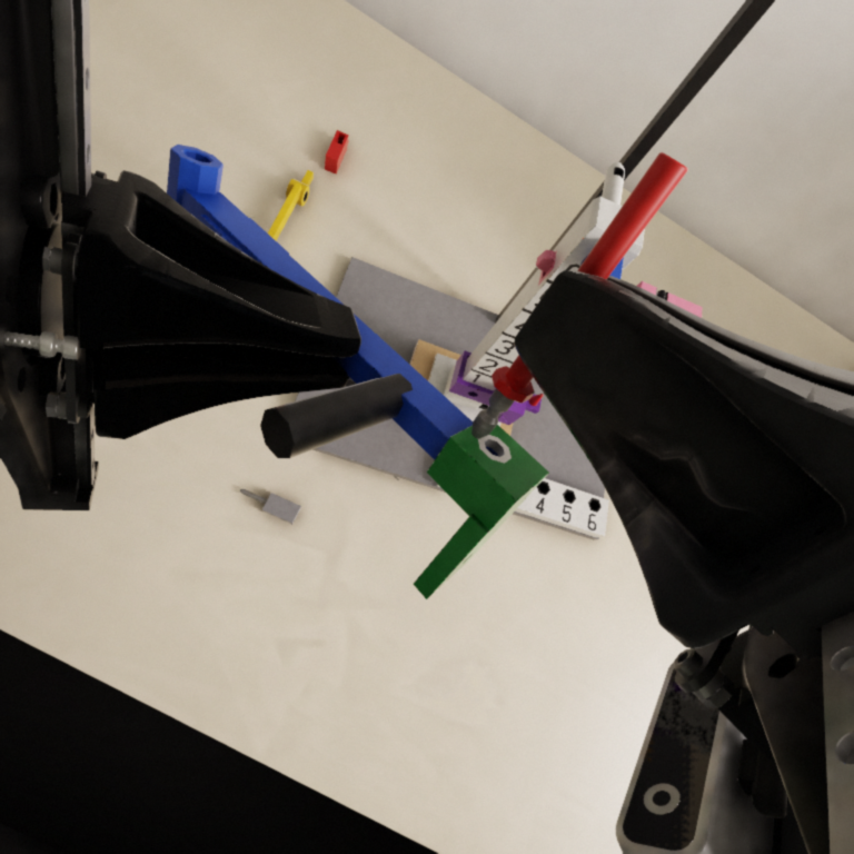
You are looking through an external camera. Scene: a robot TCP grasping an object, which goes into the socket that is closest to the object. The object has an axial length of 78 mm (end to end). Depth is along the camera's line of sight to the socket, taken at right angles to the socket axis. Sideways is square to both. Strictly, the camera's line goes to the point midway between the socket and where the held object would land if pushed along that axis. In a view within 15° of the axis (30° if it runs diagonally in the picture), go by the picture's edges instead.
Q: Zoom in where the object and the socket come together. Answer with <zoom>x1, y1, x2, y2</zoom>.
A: <zoom>390, 350, 520, 480</zoom>
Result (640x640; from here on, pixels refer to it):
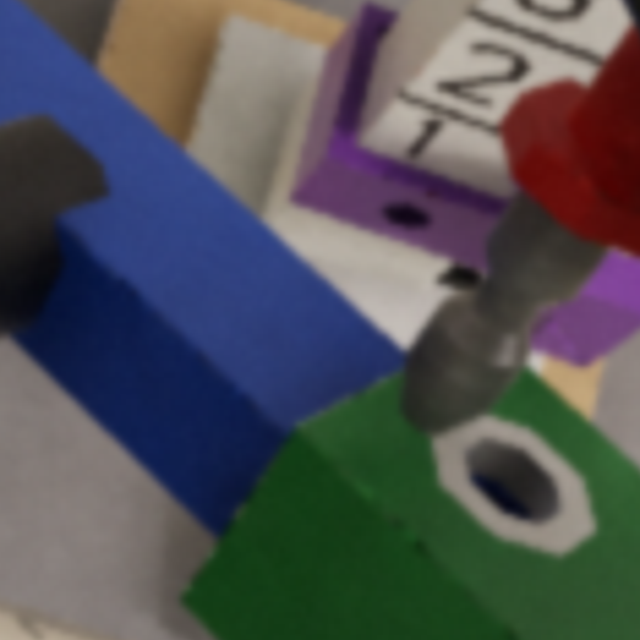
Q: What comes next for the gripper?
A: Move the object 7 mm right and 5 mm to the far side. Then push it straight in.
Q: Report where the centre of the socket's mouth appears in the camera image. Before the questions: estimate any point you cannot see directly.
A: (512,481)
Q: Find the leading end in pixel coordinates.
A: (421,418)
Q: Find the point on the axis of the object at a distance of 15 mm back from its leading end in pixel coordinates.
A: (555,234)
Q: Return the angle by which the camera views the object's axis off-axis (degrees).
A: 57
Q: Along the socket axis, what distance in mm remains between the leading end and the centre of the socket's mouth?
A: 3 mm
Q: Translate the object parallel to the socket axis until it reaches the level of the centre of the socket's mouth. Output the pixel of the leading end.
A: (397,452)
